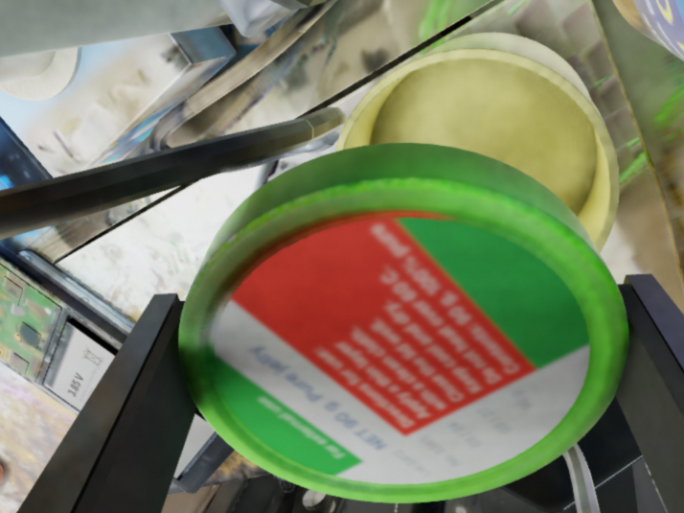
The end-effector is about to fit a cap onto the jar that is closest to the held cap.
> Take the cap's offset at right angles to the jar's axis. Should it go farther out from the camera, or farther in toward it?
Farther in toward the camera, 12 mm.

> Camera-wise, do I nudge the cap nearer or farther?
nearer

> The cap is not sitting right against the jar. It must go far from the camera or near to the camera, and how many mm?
Near to the camera, by 12 mm.

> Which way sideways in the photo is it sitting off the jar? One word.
left

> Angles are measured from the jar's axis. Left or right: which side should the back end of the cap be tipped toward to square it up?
Left

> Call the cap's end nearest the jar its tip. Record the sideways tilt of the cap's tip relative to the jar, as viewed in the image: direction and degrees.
Left, 16°

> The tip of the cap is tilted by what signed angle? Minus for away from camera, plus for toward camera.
+2°

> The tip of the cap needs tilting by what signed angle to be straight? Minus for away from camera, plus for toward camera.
-2°
